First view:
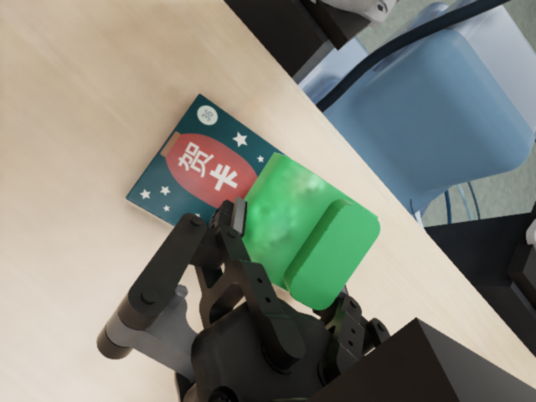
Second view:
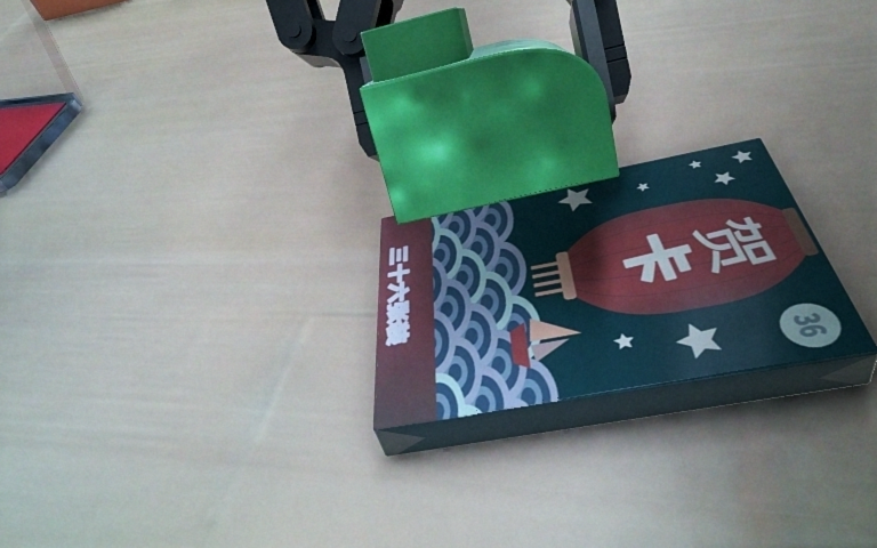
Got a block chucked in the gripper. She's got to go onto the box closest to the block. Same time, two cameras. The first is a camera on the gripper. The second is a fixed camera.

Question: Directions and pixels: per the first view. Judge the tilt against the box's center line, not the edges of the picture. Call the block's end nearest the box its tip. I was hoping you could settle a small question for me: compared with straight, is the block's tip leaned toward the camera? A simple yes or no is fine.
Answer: No
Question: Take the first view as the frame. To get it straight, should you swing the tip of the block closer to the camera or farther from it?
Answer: closer
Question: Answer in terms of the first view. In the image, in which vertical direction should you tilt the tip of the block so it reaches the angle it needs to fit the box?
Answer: Down
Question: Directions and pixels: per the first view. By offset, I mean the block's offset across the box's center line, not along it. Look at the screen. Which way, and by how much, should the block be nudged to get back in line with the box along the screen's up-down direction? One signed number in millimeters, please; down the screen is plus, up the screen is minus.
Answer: -23.6 mm
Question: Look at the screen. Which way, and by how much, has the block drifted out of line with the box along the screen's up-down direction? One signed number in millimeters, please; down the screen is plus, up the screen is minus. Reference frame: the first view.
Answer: +23.6 mm
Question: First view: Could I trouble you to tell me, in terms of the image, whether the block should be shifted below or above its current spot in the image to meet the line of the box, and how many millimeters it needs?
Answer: Above, 23.6 mm
